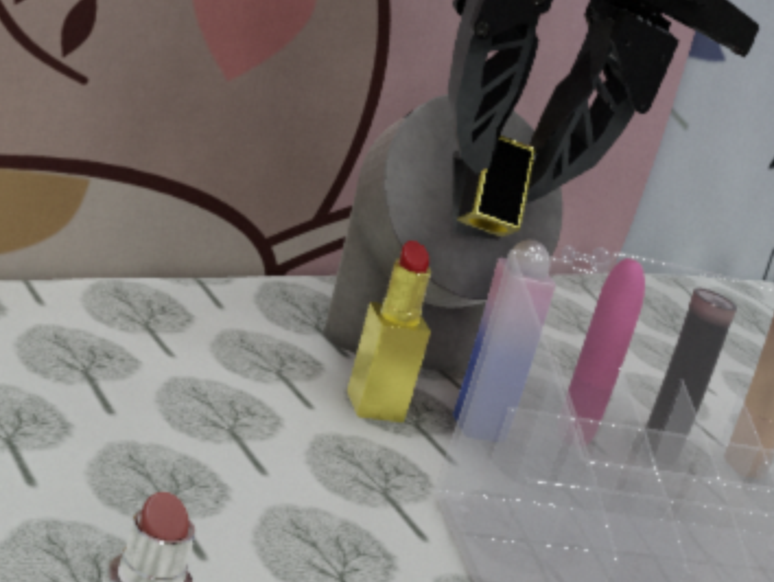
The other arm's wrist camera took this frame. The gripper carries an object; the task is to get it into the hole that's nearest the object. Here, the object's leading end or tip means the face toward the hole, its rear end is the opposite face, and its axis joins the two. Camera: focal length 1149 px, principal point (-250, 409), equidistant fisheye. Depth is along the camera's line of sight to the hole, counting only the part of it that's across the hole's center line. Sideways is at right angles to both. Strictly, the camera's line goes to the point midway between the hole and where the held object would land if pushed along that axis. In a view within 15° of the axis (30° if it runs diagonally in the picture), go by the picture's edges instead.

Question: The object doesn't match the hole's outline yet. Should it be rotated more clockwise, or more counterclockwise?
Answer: It should be rotated more counterclockwise.

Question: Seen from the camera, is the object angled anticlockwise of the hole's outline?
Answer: No

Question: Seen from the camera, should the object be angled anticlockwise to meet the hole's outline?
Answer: Yes

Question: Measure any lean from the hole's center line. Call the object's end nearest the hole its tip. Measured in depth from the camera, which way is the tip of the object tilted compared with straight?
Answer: Away from the camera
